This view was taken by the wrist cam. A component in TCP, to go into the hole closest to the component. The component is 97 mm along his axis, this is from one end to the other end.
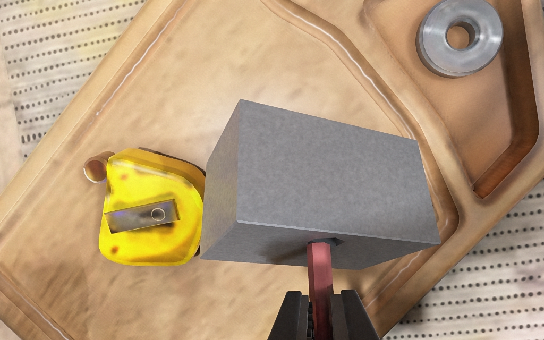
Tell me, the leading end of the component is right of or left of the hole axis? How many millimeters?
Left, 2 mm
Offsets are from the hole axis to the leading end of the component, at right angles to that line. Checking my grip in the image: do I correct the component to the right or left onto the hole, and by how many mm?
Right, 2 mm
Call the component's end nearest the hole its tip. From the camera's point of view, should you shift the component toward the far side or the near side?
The near side
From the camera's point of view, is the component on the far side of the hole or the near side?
The far side
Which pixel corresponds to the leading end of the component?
[318, 245]
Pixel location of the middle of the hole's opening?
[325, 242]
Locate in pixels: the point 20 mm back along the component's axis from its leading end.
[322, 310]
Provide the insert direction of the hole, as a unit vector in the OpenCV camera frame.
[-0.02, -0.89, 0.45]
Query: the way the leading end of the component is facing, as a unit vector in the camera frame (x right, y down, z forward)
[-0.01, -0.90, 0.43]
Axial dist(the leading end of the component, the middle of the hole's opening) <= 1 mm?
Yes
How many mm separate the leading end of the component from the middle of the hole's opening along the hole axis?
0 mm
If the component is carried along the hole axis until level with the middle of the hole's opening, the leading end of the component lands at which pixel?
[318, 244]
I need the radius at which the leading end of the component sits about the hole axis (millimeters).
3 mm
